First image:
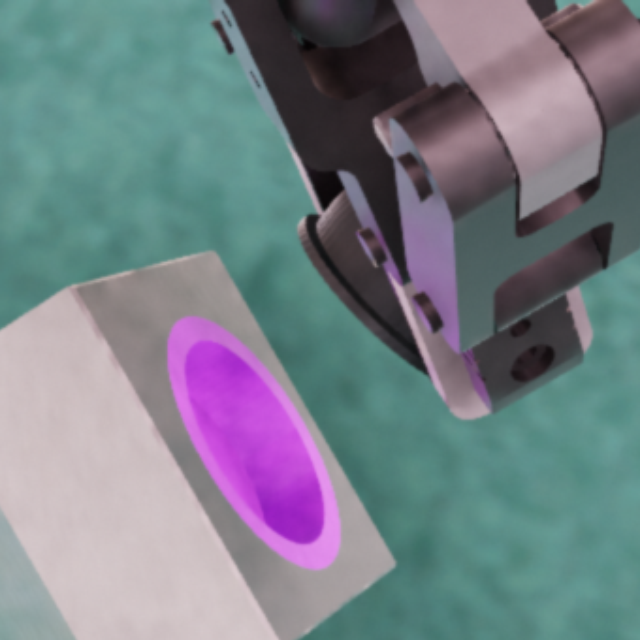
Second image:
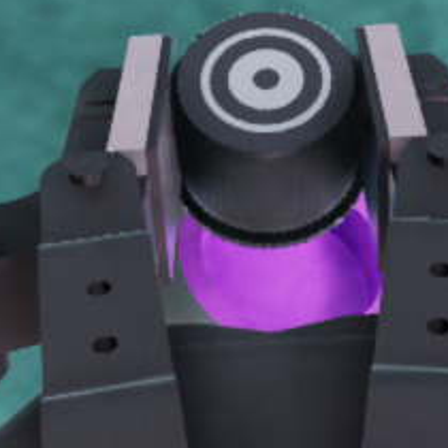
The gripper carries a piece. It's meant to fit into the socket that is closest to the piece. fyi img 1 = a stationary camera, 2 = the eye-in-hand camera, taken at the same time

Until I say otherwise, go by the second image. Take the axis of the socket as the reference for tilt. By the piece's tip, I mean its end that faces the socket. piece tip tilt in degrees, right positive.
11

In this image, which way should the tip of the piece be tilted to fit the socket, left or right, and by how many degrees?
Left, 11 degrees

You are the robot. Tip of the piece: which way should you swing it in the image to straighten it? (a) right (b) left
b

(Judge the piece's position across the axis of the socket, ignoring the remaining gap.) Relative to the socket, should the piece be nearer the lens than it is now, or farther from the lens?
Farther

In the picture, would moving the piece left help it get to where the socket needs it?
No

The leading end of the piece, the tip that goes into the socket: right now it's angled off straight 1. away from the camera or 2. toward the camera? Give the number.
1
